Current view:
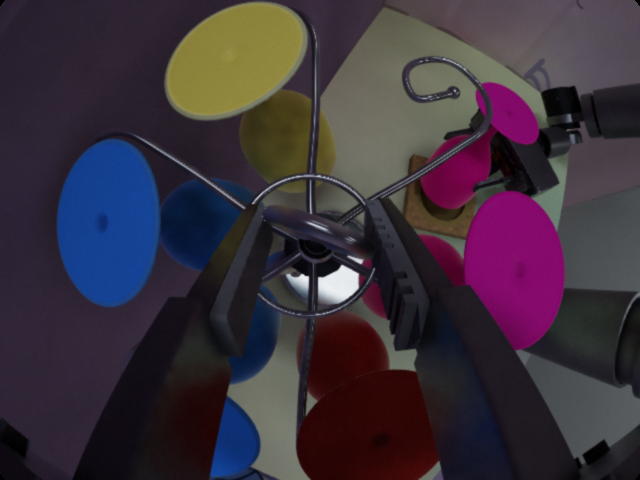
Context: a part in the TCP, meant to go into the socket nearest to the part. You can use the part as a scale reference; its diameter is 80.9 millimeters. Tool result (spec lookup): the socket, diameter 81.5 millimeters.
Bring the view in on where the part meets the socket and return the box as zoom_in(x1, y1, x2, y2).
zoom_in(360, 80, 540, 260)
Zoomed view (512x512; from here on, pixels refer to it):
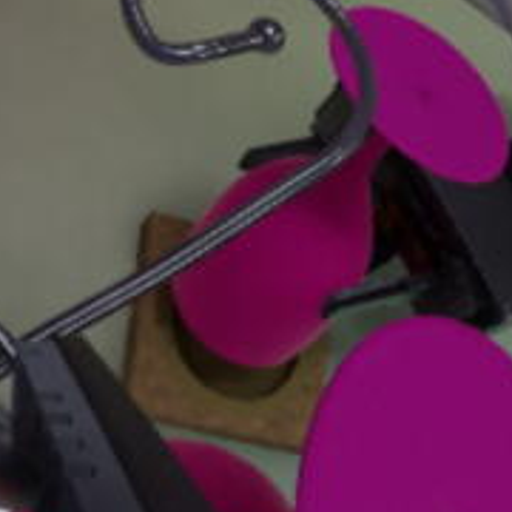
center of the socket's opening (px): (238, 327)
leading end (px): (244, 292)
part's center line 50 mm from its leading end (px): (287, 246)
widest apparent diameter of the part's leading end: 159 px
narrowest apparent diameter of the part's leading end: 123 px
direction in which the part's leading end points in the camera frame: [0.00, 0.24, 0.97]
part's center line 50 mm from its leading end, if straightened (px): (287, 261)
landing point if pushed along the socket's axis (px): (215, 313)
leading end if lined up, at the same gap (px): (269, 309)
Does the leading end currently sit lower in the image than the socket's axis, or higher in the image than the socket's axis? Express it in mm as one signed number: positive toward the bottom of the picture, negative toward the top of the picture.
-7.8
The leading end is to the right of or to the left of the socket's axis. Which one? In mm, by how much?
left, 13.7 mm
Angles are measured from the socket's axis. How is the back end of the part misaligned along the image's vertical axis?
Tilted up
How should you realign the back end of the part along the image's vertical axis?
Tilt it down
